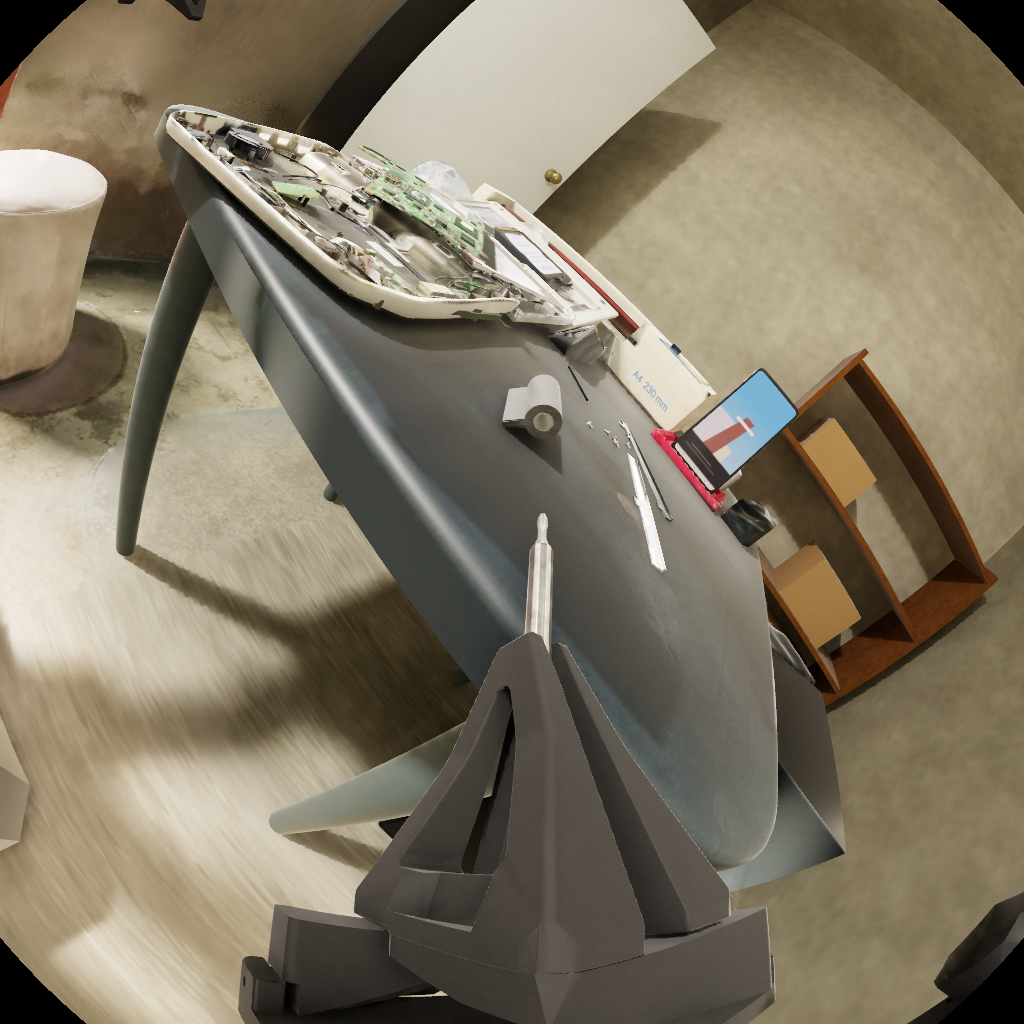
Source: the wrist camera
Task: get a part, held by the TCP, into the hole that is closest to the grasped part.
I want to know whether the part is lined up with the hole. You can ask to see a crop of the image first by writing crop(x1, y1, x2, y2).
crop(440, 350, 710, 620)
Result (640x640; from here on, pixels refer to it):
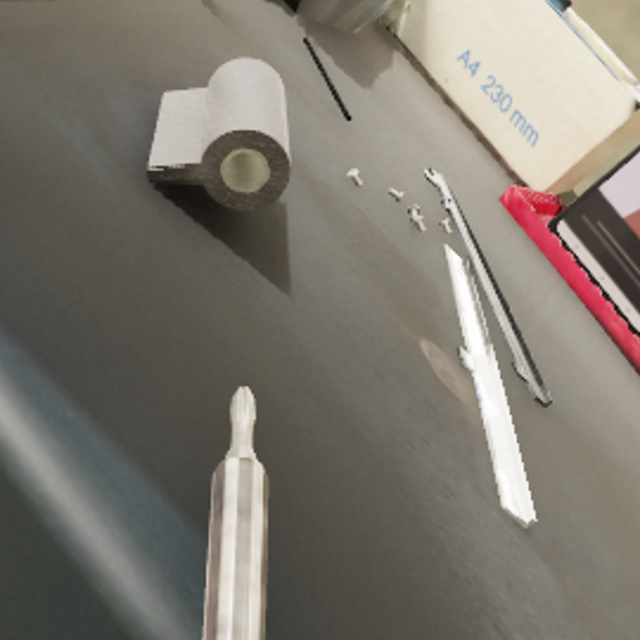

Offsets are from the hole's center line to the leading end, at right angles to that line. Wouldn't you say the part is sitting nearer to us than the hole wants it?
Yes

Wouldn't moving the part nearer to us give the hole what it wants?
No

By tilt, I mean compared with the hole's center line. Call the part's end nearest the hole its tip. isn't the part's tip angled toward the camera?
yes

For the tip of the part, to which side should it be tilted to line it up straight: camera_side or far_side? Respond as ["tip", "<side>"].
["tip", "far_side"]
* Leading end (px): (243, 389)
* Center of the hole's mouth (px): (245, 170)
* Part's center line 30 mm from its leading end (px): (236, 576)
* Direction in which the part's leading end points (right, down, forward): [0.07, -0.74, 0.67]
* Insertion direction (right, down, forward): [0.07, -0.57, 0.82]
